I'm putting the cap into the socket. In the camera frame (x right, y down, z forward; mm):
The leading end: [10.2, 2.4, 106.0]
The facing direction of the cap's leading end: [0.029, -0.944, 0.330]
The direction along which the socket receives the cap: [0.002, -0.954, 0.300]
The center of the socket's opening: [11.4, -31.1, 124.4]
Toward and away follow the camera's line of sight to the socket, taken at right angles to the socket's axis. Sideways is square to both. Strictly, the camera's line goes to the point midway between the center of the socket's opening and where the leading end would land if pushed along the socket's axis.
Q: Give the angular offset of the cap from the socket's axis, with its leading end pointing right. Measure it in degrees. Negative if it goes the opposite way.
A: +1
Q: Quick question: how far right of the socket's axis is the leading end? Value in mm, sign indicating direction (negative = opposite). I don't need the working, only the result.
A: -0.4
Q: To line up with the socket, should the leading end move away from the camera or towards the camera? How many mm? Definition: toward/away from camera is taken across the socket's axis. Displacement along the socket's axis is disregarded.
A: Away, 7.6 mm
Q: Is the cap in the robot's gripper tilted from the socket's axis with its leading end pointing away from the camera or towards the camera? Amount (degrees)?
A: Away, 2°
